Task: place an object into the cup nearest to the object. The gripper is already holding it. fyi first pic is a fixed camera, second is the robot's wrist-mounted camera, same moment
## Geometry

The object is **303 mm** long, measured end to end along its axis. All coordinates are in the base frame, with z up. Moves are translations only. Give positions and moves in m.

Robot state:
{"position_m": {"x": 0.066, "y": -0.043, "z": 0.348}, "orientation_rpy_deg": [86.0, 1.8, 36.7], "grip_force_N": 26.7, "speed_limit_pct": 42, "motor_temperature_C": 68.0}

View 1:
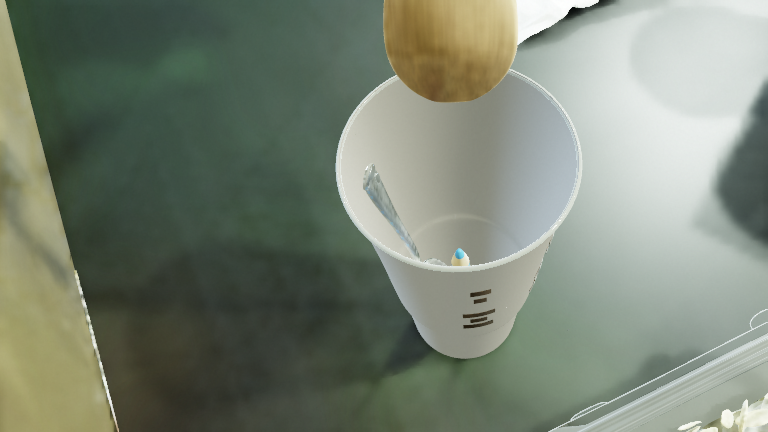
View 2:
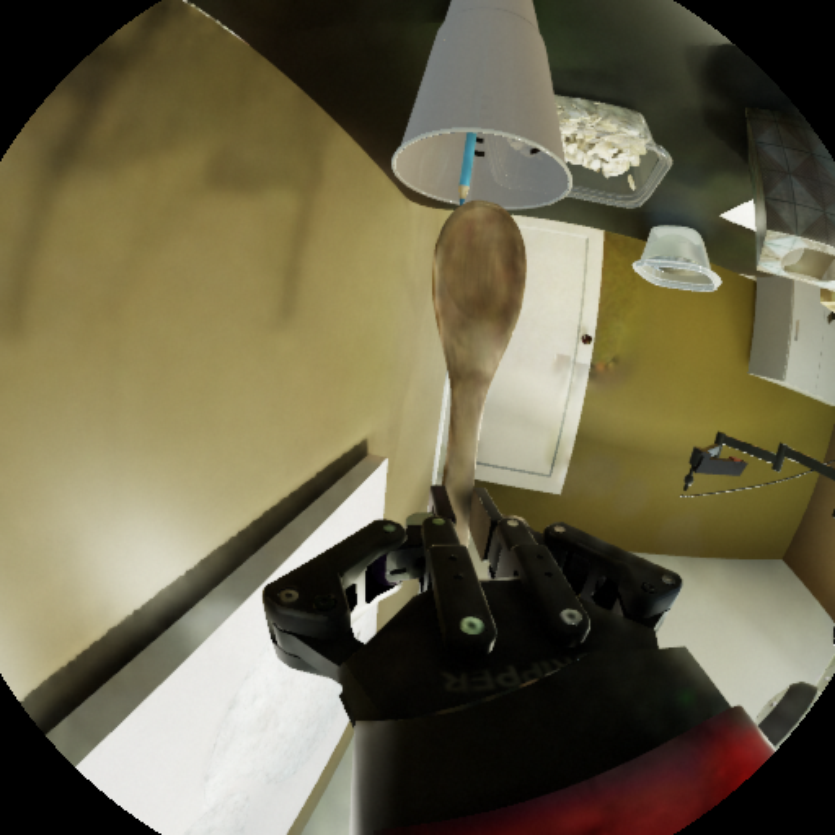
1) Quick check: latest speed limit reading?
42%

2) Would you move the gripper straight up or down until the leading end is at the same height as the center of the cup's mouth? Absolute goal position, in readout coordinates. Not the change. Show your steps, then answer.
Now at {"x": 0.066, "y": -0.043, "z": 0.348}
Move by {"x": 0.000, "y": 0.000, "z": -0.021}
x: 0.066 + 0.000 = 0.066
y: -0.043 + 0.000 = -0.043
z: 0.348 - 0.021 = 0.327
So: {"x": 0.066, "y": -0.043, "z": 0.327}

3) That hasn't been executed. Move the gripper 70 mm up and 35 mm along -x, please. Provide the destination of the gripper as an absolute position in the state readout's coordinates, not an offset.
{"x": 0.031, "y": -0.043, "z": 0.418}
